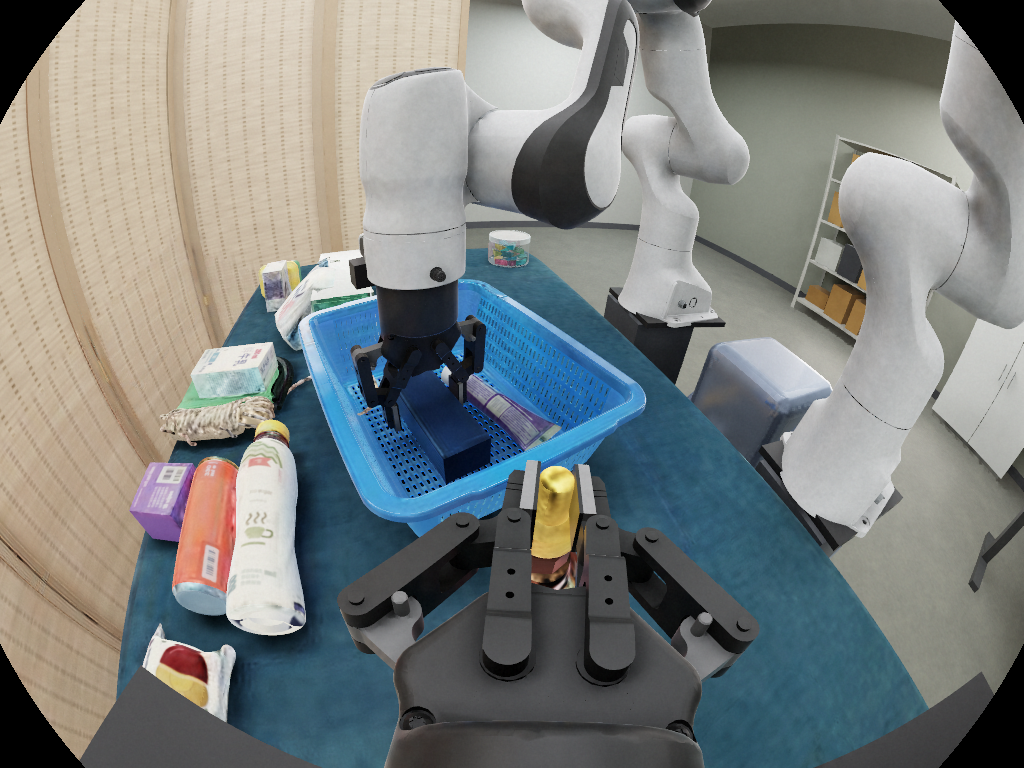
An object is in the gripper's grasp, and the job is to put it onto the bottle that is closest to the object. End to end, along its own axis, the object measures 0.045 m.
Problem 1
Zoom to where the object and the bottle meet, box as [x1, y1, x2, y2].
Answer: [460, 440, 630, 610]
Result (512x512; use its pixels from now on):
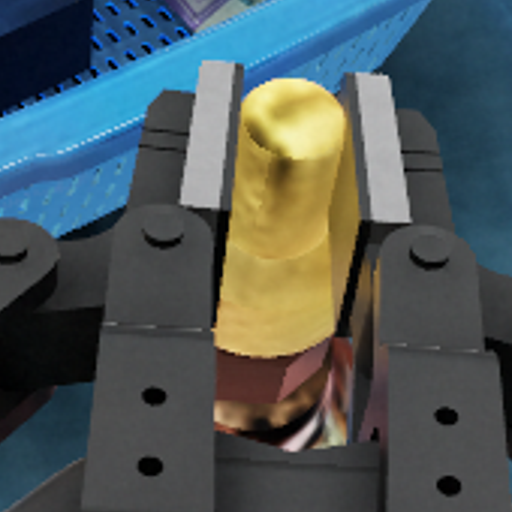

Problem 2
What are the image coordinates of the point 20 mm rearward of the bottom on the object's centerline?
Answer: [273, 210]

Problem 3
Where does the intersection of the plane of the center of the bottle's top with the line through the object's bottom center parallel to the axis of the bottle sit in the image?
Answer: [258, 278]

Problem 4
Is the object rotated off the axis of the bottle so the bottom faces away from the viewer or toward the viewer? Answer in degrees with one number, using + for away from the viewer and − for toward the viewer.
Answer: +3

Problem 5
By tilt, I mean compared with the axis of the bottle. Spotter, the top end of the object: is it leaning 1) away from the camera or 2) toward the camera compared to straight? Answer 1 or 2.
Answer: 2

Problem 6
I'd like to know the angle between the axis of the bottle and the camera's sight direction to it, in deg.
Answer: 33

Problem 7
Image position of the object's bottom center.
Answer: [260, 271]

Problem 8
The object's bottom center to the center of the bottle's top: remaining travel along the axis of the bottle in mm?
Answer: 2.3 mm

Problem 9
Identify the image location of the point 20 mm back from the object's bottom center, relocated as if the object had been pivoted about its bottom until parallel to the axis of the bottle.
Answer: [275, 205]

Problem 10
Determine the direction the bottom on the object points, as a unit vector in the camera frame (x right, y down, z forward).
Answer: [-0.04, 0.78, 0.62]

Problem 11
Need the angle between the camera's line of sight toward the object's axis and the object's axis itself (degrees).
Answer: 31

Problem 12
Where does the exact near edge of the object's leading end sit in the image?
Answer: [239, 357]

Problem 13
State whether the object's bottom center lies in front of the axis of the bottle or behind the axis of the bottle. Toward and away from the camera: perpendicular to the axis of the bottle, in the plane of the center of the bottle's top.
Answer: Behind

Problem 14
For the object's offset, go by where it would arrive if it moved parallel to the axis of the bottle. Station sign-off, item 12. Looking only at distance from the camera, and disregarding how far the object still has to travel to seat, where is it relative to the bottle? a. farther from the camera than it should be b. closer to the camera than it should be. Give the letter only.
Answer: a

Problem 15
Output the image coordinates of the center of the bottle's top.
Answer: [254, 297]

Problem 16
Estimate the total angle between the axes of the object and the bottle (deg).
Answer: 3
